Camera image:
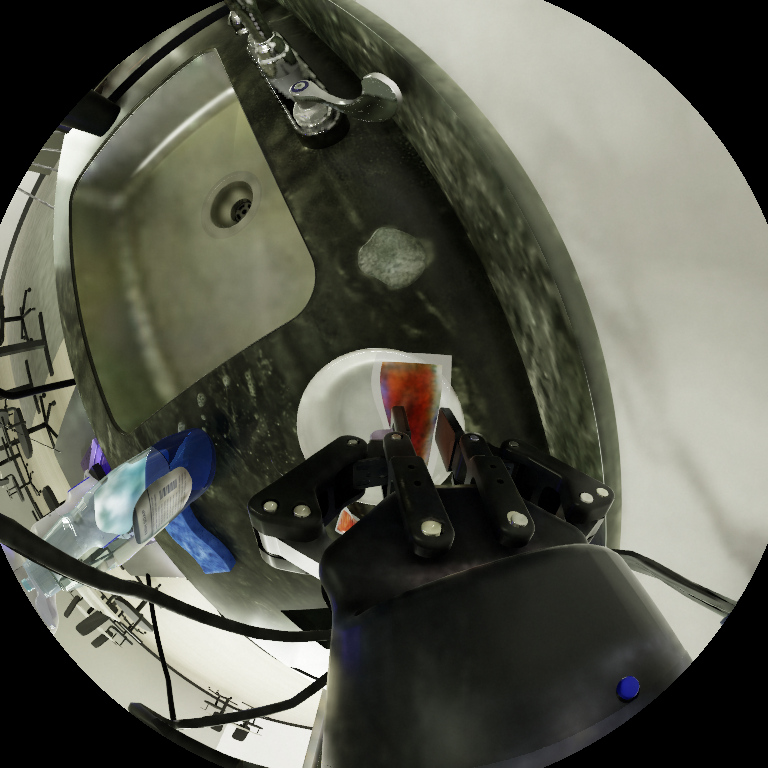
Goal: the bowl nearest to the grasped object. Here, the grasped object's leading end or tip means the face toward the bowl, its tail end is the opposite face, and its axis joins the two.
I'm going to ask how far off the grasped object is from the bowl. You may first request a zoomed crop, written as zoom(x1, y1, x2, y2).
zoom(260, 180, 640, 560)
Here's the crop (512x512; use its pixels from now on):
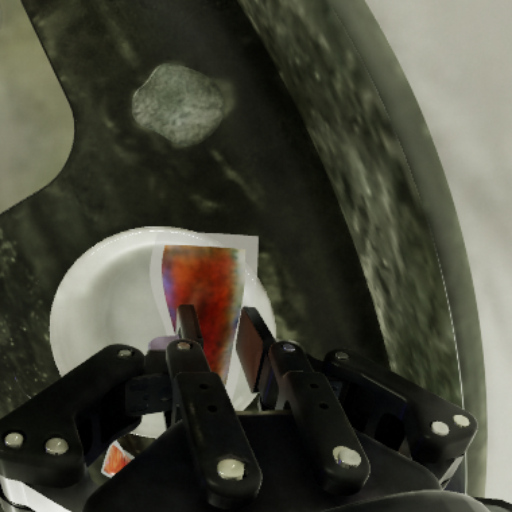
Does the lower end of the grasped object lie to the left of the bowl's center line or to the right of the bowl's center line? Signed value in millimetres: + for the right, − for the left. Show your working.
Leading end at (193, 333), bowl at (159, 344)
Gap along the axis ≈ 14.5 mm
Pushed straight in, it lands at (194, 323)
Its miss has a component of 30.7 px to the right
Scale that way ≈ 2.0 px/mm
Offset = 30.7 / 2.0 = 15.4 mm
=> 15.4
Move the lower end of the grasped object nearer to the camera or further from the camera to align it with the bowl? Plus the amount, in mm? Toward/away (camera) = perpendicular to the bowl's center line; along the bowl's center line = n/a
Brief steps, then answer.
Leading end at (193, 333), bowl at (159, 344)
Gap along the axis ≈ 14.5 mm
Pushed straight in, it lands at (194, 323)
Its miss has a component of 27.1 px nearer to the camera
Scale that way ≈ 1.86 px/mm
Offset = 27.1 / 1.86 = 14.6 mm
=> further, 14.6 mm
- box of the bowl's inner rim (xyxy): [54, 231, 271, 435]
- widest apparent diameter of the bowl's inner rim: 219 px
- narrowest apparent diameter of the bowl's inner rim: 201 px
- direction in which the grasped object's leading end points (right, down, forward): [-0.03, -0.26, 0.96]
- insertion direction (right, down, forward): [0.09, -0.21, 0.97]
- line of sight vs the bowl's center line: 23°
